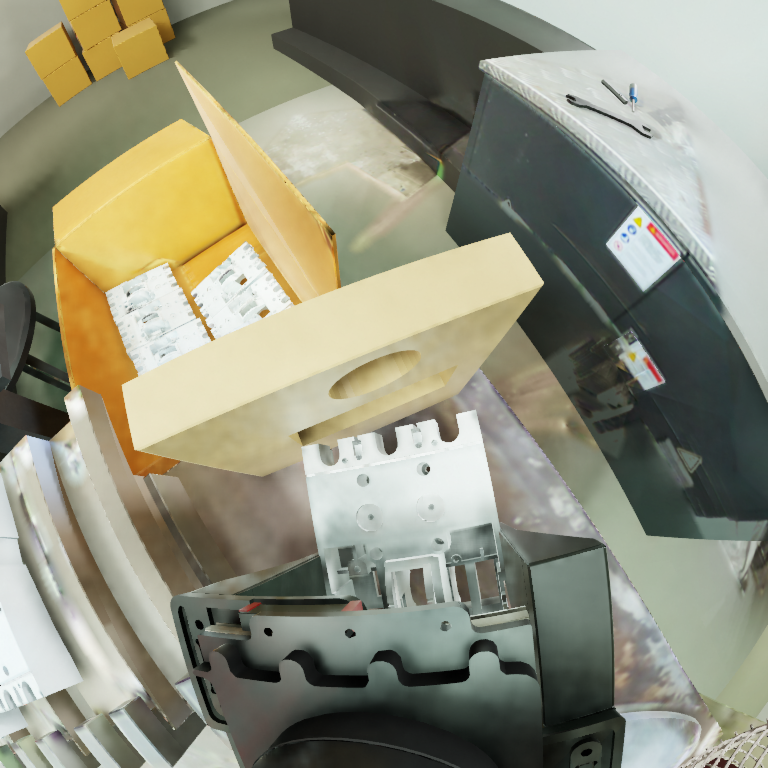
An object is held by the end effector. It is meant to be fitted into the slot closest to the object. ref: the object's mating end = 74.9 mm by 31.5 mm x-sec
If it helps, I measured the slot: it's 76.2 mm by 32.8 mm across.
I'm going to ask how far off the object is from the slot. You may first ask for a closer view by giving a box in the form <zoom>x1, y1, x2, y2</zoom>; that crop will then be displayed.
<zoom>120, 300, 550, 730</zoom>
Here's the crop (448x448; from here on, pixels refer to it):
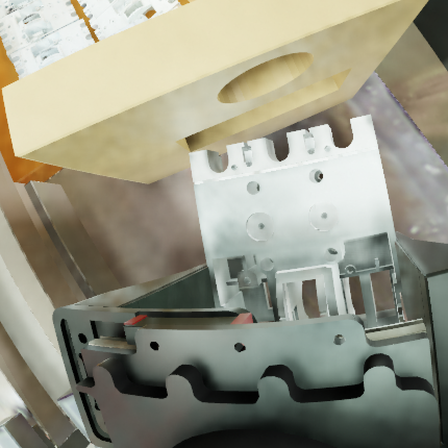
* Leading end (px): [283, 139]
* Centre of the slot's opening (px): [266, 113]
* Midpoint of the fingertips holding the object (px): [311, 277]
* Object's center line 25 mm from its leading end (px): [294, 197]
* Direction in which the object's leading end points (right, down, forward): [-0.17, -0.95, 0.27]
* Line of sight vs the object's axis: 82°
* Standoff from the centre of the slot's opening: 13.1 mm
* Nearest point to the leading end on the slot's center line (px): [278, 140]
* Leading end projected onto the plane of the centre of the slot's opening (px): [271, 111]
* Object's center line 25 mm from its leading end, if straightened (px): [308, 192]

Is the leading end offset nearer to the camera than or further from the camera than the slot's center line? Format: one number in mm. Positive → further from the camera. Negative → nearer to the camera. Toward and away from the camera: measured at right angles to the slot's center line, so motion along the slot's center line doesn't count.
+2.5

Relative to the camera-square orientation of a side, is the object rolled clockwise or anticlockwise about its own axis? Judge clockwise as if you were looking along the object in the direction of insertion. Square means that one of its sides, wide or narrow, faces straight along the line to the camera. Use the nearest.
Anticlockwise

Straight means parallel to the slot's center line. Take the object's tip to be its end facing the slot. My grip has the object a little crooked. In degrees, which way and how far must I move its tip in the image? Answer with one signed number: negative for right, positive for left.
14°

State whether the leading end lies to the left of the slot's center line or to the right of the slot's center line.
Right

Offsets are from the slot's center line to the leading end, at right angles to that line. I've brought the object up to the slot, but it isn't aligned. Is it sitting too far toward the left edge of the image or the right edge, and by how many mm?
The right edge, 2.4 mm

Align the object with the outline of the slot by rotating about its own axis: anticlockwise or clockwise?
Clockwise

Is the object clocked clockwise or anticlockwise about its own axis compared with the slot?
Anticlockwise
